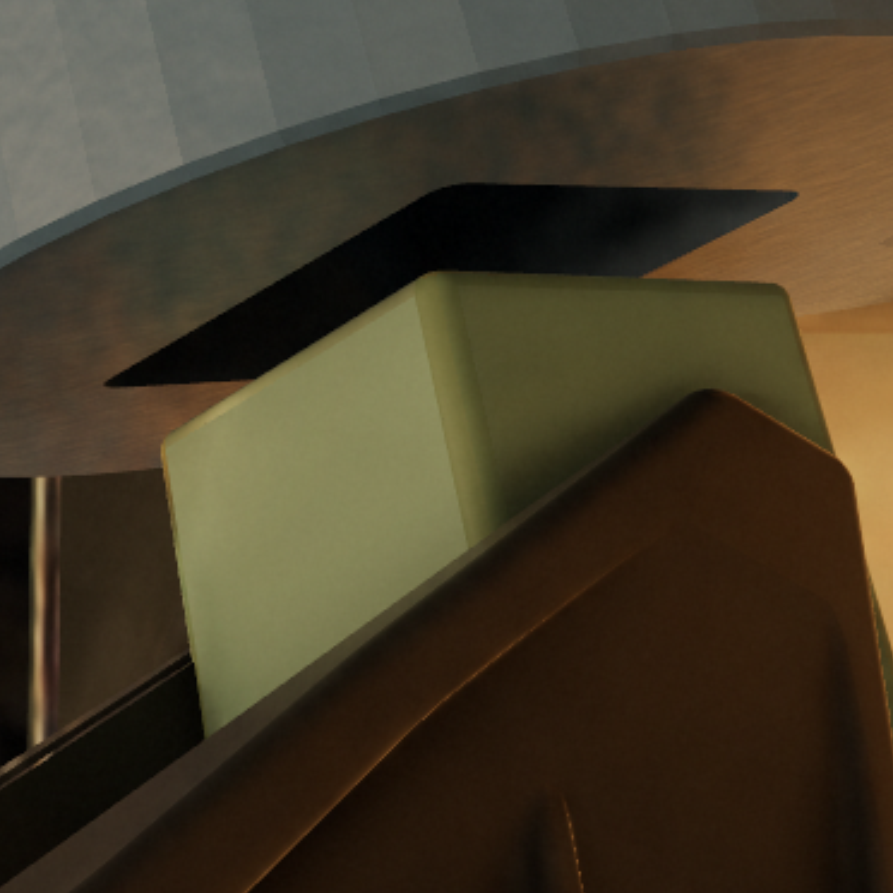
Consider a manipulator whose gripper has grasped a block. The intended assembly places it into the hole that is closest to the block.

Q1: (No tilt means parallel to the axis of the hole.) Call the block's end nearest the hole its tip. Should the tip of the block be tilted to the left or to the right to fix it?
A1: The tip should be tilted to the left.

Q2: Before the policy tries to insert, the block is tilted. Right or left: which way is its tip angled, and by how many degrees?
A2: Right, 3 degrees

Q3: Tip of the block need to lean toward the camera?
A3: Yes

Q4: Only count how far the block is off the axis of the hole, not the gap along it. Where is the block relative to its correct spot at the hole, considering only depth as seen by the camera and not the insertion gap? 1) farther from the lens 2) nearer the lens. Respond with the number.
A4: 1
